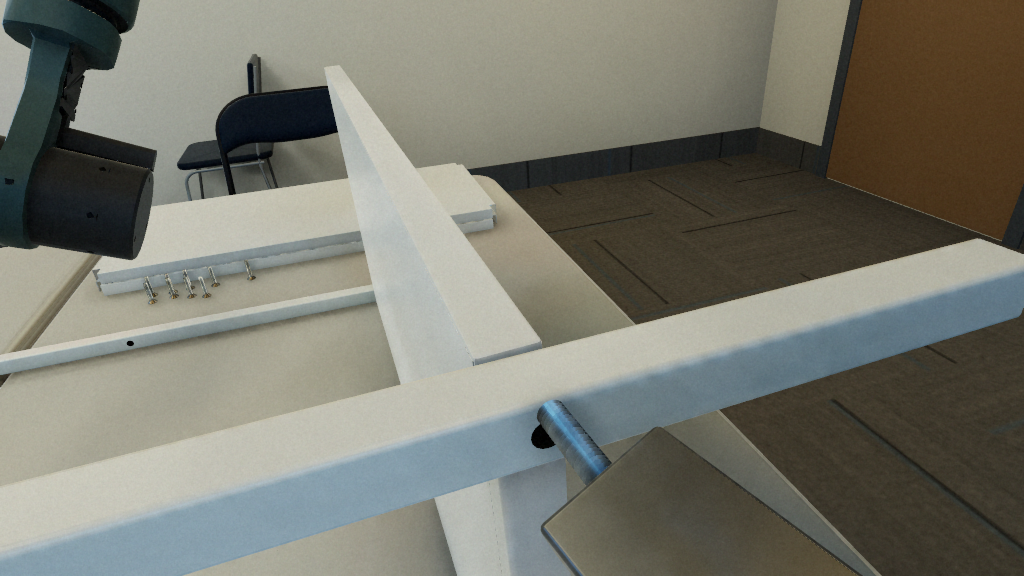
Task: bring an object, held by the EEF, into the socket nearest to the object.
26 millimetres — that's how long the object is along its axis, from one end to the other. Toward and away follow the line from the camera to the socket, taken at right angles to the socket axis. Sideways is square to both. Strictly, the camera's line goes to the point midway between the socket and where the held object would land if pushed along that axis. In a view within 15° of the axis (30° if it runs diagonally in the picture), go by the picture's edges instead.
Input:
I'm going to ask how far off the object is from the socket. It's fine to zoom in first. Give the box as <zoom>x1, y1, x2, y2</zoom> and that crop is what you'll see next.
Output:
<zoom>440, 280, 660, 500</zoom>
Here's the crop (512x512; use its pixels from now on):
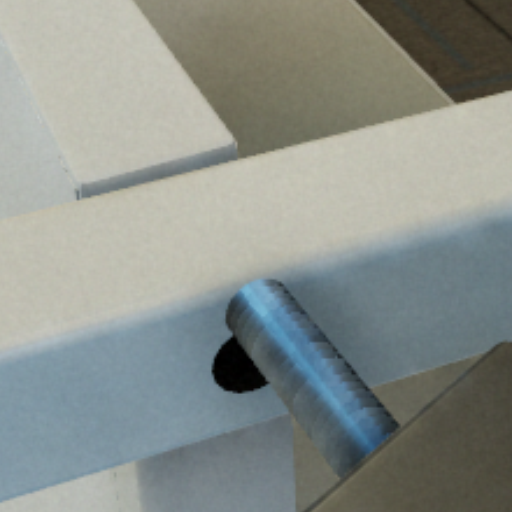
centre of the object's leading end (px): x=253, y=303
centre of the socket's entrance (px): x=251, y=359
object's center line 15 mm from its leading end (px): x=368, y=450
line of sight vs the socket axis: 47°
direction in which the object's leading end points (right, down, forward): [-0.40, -0.40, 0.82]
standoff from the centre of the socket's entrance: 5.1 mm
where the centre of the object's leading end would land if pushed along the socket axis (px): x=225, y=258
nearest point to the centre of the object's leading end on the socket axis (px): x=279, y=405

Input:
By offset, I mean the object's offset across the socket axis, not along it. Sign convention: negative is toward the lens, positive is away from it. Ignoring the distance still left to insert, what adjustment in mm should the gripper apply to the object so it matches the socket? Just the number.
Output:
10.1

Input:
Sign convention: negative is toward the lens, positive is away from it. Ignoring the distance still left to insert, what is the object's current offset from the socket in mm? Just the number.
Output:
-10.1

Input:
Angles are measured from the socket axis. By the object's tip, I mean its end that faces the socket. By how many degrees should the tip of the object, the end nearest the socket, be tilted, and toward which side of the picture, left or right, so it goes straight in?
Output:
4° to the right

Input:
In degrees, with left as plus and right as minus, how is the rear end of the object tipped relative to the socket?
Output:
-4°
